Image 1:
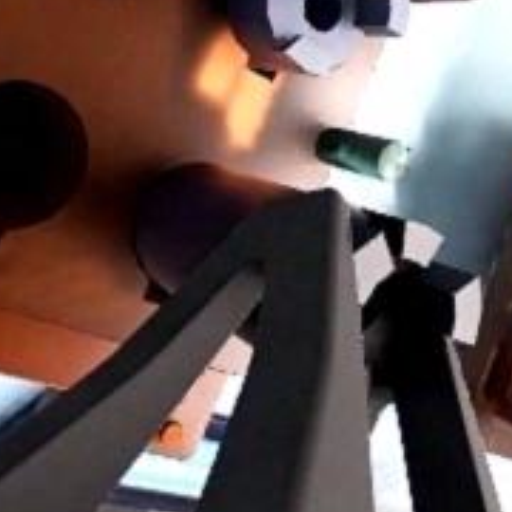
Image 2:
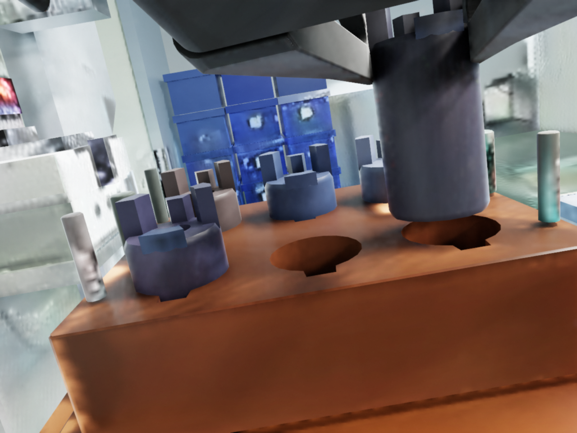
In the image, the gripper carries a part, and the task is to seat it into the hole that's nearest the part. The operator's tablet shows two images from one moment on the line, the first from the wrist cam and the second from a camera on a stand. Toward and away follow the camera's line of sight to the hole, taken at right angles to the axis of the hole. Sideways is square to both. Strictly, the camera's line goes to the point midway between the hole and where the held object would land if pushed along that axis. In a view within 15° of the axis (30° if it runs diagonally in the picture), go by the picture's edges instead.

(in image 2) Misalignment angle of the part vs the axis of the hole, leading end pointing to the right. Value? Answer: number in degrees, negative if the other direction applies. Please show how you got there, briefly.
Leading end at (438, 209)
50 mm back along its center line: (420, 41)
If it were straight, that would be at (424, 39)
The difference has a component of 4.5 px to the left
At about 3.74 px/mm, that's 4.5 / 3.74 = 1.2 mm
Its tail end leans asin(1.2 / 50) = 1° that way, so its leading end points to the right
=> 1
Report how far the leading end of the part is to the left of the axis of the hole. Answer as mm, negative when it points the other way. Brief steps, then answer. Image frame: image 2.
Leading end at (438, 209), hole at (453, 230)
Gap along the axis ≈ 6.6 mm
Pushed straight in, it lands at (439, 229)
Its miss has a component of 13.1 px to the left
Scale that way ≈ 3.4 px/mm
Offset = 13.1 / 3.4 = 3.9 mm
=> 3.9
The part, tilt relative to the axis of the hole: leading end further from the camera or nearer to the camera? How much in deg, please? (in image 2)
nearer, 2 deg
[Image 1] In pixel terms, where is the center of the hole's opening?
(190, 235)
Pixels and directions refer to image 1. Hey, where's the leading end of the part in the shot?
(196, 228)
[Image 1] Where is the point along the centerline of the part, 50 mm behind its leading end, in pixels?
(348, 297)
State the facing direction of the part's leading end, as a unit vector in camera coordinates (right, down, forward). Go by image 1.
[-0.50, -0.08, 0.86]
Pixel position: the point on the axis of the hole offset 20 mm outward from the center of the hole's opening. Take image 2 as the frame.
(448, 166)
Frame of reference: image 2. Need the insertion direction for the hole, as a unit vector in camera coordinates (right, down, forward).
[0.17, 0.95, 0.26]
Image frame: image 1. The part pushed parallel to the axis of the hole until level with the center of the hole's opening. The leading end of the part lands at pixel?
(183, 220)
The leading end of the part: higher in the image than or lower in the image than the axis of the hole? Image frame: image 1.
higher
